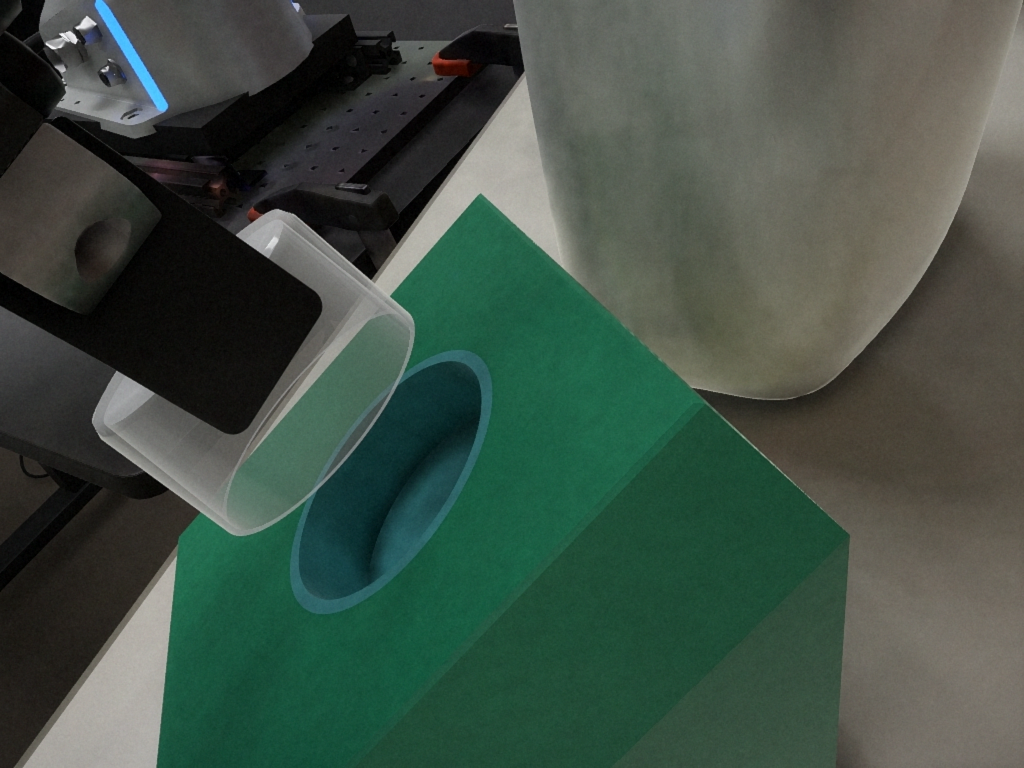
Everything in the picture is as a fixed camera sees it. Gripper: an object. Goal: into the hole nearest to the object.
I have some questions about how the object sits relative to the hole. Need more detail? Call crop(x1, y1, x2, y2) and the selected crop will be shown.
crop(150, 220, 650, 720)
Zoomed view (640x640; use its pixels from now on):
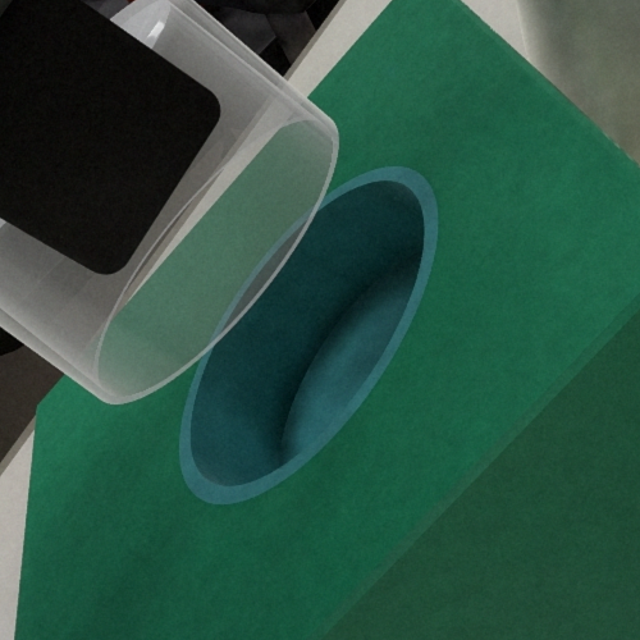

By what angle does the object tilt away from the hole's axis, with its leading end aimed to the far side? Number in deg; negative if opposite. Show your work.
Leading end at [213, 252]
10 mm back along its center line: [153, 205]
If it were straight, that would be at [150, 210]
The difference has a component of 0.5 px to the far side
At about 2.27 px/mm, that's 0.5 / 2.27 = 0.2 mm
Its rear end leans asin(0.2 / 10) = 1° that way, so its leading end points to the near side
Answer: -1

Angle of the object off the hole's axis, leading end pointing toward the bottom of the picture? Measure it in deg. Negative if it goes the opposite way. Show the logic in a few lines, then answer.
Leading end at [213, 252]
10 mm back along its center line: [153, 205]
If it were straight, that would be at [150, 210]
The difference has a component of 6.3 px toward the top of the picture
At about 8.09 px/mm, that's 6.3 / 8.09 = 0.8 mm
Its rear end leans asin(0.8 / 10) = 5° that way, so its leading end points toward the bottom of the picture
Answer: 5

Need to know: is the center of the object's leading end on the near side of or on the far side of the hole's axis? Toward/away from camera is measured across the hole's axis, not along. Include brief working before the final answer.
Leading end at [213, 252], hole at [301, 324]
Gap along the axis ≈ 16.6 mm
Pushed straight in, it lands at [311, 315]
Its miss has a component of 3.3 px to the near side
Scale that way ≈ 3.16 px/mm
Offset = 3.3 / 3.16 = 1.0 mm
Answer: Near side

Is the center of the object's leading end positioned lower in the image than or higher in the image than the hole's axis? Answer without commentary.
Higher

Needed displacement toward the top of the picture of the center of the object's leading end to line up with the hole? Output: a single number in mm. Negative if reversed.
-1.7

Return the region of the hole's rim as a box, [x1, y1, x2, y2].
[190, 180, 424, 486]

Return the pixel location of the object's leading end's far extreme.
[171, 225]

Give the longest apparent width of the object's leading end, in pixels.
361

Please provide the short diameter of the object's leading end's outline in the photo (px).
113

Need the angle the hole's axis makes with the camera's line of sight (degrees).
65

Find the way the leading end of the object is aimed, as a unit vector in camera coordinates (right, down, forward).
[0.66, 0.61, 0.45]

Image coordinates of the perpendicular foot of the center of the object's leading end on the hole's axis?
[203, 261]
